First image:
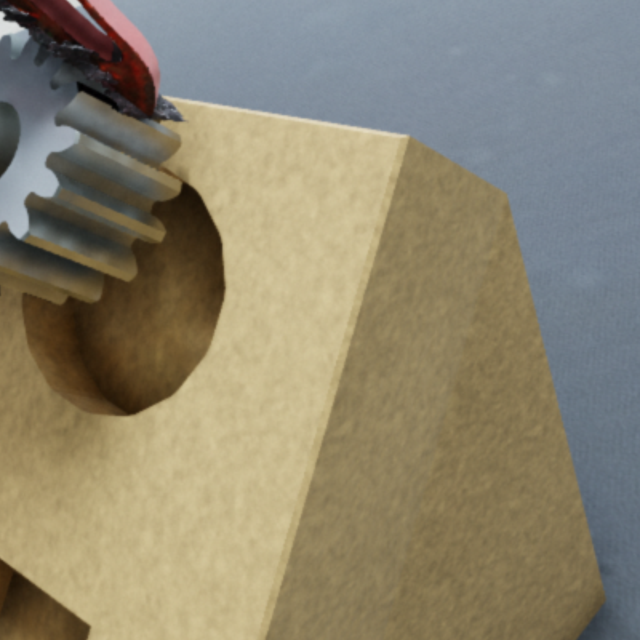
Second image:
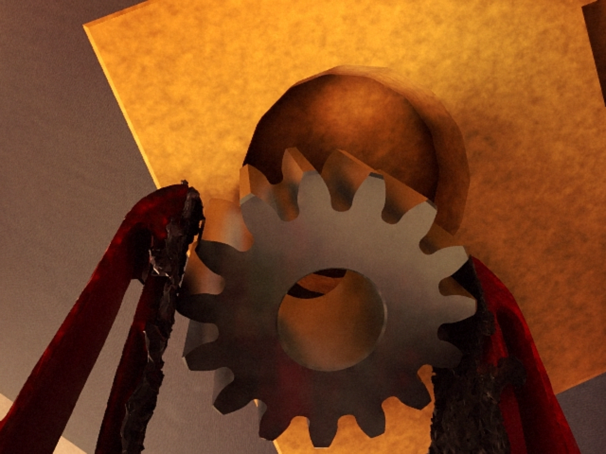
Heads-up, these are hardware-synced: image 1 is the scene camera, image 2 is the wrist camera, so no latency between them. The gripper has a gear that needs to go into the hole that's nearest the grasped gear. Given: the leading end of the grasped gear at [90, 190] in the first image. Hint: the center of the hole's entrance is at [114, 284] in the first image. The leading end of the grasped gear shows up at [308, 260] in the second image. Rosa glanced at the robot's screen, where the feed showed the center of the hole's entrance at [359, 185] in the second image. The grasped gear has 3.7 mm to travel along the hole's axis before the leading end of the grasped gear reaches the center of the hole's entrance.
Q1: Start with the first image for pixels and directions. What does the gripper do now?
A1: Swing the gear's back end 3° down in the image and 5° closer to the camera, pivoting on its leading end. Shift the gear 15 mm down in the image and 9 mm closer to the camera. Then slide it straight in.
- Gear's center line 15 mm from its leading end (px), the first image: [31, 164]
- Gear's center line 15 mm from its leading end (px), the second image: [320, 292]
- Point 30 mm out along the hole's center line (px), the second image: [415, 207]
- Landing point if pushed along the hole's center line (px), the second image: [305, 255]
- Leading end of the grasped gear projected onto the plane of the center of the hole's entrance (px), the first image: [103, 195]

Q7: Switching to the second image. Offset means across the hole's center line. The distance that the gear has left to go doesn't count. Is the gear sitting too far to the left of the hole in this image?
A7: Yes

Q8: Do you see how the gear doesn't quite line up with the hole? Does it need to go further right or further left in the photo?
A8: It needs to go further right.
